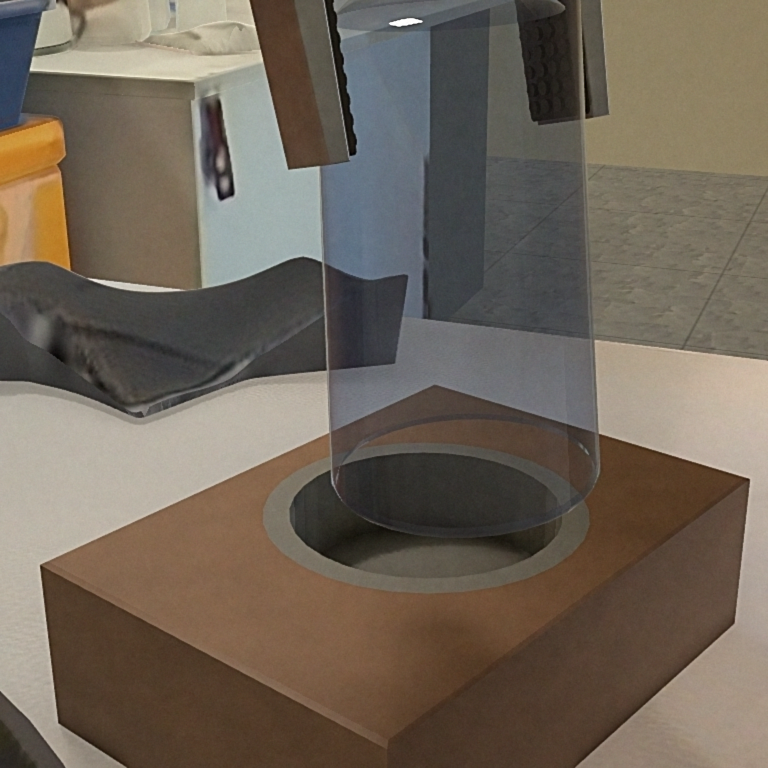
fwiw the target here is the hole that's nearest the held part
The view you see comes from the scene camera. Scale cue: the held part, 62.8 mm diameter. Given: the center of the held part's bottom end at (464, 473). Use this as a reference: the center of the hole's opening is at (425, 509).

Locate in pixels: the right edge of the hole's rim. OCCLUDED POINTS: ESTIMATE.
(562, 511)

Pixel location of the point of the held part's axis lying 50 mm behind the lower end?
(456, 270)

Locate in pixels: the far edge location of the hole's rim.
(428, 452)

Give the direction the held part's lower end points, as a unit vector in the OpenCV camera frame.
[0.06, 0.92, 0.39]

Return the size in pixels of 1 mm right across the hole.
4.3

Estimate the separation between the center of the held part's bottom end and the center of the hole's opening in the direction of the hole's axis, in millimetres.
7.5 mm

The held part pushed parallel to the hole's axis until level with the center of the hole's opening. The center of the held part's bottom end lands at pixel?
(464, 501)

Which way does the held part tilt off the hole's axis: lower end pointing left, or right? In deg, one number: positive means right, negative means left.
+3.2

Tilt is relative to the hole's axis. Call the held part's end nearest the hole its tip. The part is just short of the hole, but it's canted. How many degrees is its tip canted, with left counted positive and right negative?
-3.2°

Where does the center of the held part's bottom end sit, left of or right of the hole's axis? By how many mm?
Right, 9.1 mm

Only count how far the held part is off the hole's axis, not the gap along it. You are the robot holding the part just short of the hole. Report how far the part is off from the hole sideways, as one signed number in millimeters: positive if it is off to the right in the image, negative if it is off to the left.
+9.1 mm

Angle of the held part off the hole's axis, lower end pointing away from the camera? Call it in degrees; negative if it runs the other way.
+1.3

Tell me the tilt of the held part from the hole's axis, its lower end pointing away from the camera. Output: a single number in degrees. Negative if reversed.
+1.3

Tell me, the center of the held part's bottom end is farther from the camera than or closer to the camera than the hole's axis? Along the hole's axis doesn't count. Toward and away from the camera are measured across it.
Farther
